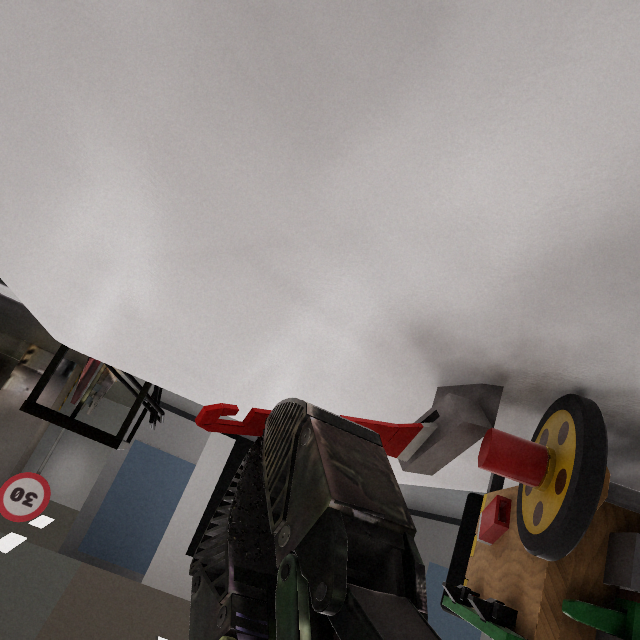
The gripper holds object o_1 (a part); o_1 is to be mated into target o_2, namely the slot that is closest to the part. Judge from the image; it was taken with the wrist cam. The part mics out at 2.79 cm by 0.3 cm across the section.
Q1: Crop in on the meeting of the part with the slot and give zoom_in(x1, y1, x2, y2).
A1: zoom_in(370, 390, 480, 500)
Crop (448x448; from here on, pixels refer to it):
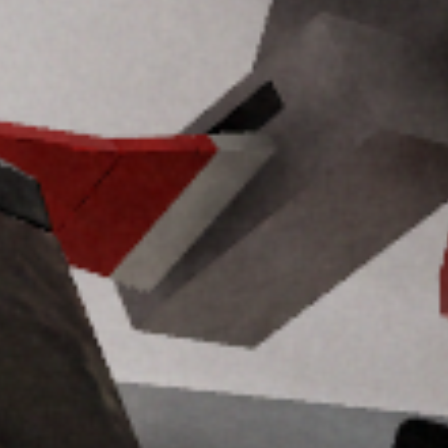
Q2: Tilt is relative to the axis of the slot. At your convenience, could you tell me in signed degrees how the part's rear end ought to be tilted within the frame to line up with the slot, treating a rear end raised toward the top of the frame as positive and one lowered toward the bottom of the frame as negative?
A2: +3°
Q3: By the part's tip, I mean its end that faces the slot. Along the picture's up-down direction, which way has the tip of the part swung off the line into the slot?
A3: Upward
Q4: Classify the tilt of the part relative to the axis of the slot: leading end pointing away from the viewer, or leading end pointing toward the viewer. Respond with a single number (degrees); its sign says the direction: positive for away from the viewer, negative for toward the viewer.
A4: 8
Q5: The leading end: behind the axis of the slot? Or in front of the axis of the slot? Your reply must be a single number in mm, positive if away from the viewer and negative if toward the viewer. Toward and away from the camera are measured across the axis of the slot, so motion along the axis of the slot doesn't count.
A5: -3.4
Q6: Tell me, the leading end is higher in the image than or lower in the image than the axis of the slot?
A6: Lower
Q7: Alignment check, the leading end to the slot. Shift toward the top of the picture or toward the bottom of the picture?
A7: Up
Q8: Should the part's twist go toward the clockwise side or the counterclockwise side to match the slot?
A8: clockwise
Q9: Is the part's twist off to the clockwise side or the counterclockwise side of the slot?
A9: counterclockwise
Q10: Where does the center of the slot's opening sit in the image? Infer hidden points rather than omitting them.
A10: x=202, y=156
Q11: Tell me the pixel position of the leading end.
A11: x=206, y=213
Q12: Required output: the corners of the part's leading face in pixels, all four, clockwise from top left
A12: x=265, y=130, x=279, y=147, x=149, y=293, x=137, y=276
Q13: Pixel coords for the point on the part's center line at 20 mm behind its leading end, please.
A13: x=119, y=202
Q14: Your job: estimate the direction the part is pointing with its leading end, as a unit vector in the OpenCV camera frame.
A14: [0.69, 0.24, 0.68]
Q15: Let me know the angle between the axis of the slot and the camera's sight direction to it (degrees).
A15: 41
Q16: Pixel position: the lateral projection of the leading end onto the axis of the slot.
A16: x=197, y=155
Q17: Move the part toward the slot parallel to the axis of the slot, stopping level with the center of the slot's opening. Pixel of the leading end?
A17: x=211, y=214
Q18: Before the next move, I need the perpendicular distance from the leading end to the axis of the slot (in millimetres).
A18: 8.0
